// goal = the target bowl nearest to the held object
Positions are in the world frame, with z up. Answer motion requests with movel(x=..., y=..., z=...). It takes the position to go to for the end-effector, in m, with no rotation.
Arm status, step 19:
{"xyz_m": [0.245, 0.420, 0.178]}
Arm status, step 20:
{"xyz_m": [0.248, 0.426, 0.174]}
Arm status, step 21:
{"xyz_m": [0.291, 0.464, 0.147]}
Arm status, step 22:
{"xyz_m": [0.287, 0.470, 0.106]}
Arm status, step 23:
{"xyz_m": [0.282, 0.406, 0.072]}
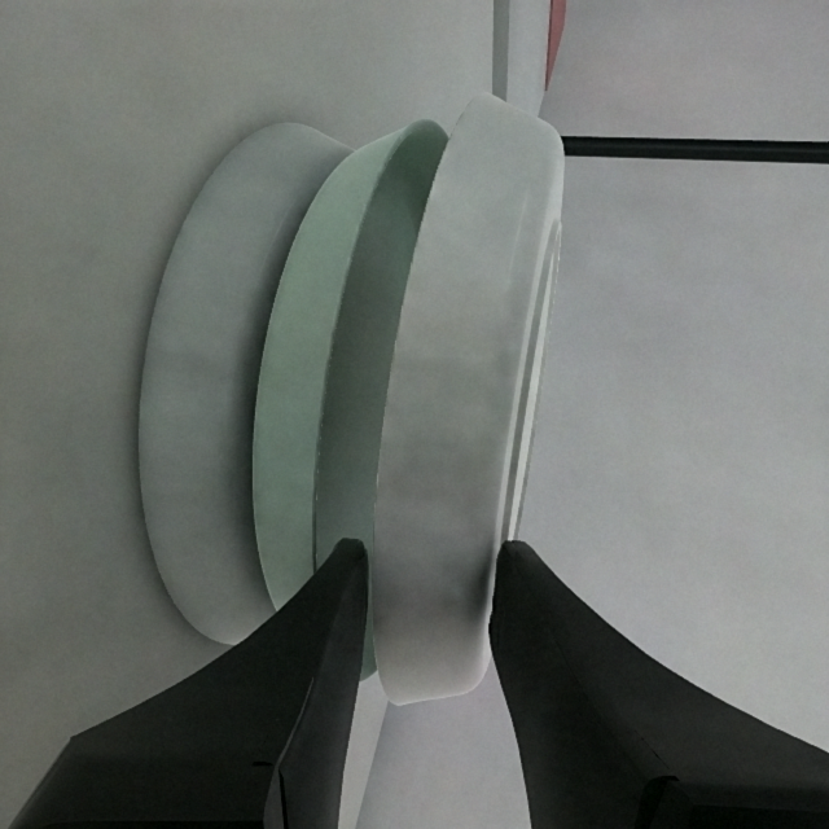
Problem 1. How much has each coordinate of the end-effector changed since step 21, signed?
[-0.009, -0.058, -0.075]
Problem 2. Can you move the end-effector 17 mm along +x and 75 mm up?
movel(x=0.299, y=0.406, z=0.147)
